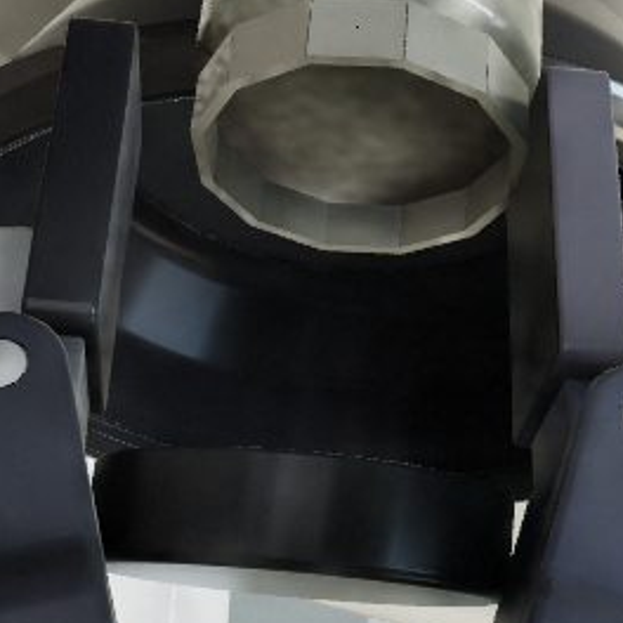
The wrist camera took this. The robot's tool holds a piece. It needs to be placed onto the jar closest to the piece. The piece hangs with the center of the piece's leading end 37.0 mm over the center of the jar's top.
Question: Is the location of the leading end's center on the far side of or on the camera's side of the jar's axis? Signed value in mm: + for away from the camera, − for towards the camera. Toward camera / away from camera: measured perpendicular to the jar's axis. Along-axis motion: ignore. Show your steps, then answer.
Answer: Leading end at (305, 482), jar at (358, 165)
Gap along the axis ≈ 37.0 mm
Pushed straight on, it lands at (333, 193)
Its miss has a component of 30.4 px away from the camera
Scale that way ≈ 4.93 px/mm
Offset = 30.4 / 4.93 = 6.2 mm
=> +6.2
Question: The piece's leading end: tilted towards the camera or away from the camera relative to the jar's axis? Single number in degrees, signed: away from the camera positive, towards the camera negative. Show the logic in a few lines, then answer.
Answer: If it were straight, the piece would be seen about 68° from end-on
It's seen about 82° from end-on
Its rear end leans 82 - 68 = 14° away from the camera, so its leading end points towards the camera
=> -14
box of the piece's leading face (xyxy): [96, 443, 514, 512]
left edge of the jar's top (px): (190, 149)
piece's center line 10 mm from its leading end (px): (296, 576)
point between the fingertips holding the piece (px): (334, 87)
